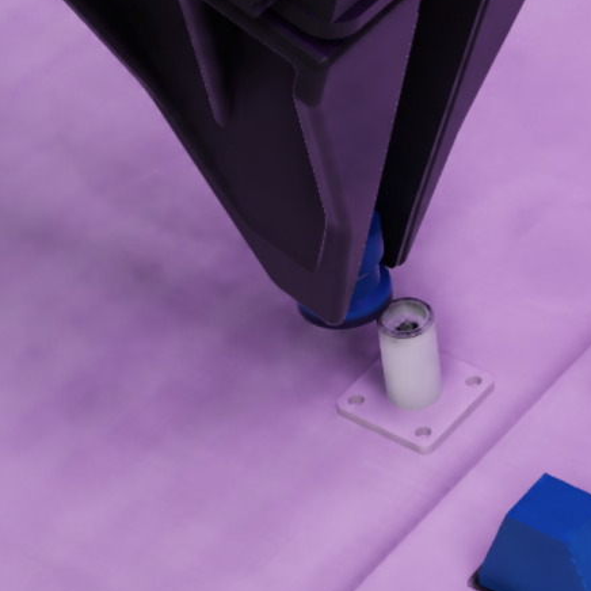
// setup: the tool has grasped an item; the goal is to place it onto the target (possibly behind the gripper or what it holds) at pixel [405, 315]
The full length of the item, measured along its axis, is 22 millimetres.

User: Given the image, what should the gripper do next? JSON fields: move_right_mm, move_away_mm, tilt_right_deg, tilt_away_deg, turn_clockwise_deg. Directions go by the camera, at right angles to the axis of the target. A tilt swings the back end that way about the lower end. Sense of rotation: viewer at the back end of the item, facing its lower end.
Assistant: {"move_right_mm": 8.3, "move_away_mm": -2.8, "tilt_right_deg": 0, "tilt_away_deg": -1, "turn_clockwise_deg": 0}
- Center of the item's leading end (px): x=344, y=299
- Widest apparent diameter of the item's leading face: 98 px
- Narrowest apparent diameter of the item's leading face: 65 px
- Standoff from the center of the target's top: 2.2 mm
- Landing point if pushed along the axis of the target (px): x=346, y=310
